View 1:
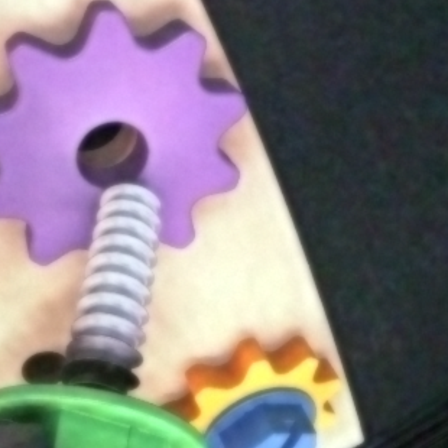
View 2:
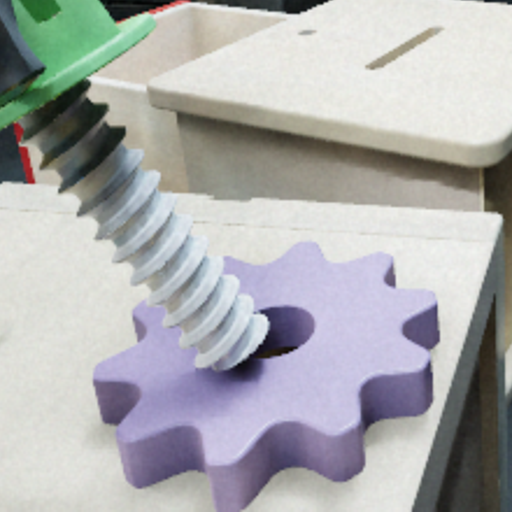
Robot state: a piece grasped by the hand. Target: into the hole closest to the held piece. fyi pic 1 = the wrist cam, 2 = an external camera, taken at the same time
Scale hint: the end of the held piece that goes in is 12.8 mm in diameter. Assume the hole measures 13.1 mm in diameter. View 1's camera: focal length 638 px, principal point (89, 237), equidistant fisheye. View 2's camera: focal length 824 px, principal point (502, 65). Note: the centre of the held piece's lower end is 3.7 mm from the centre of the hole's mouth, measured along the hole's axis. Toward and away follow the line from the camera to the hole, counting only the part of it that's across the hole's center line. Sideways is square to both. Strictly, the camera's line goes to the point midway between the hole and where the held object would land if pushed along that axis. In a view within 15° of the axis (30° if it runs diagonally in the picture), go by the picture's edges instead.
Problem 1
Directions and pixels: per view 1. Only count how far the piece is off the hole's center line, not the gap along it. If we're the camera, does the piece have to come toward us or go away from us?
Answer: toward us

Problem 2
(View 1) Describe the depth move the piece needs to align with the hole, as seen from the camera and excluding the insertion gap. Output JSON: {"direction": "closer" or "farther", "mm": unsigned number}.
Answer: {"direction": "closer", "mm": 8.4}

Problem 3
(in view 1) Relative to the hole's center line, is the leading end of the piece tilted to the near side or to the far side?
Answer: near side
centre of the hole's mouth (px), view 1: (113, 156)
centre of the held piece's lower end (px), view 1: (130, 203)
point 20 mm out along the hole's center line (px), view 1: (140, 211)
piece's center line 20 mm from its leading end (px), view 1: (114, 289)
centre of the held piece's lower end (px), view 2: (238, 344)
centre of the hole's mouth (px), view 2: (273, 330)
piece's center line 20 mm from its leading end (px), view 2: (161, 243)
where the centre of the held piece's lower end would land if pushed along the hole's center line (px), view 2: (242, 364)
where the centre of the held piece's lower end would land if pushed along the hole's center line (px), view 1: (125, 193)

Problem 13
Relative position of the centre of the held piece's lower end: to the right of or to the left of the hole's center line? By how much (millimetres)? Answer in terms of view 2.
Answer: 5.4 mm left
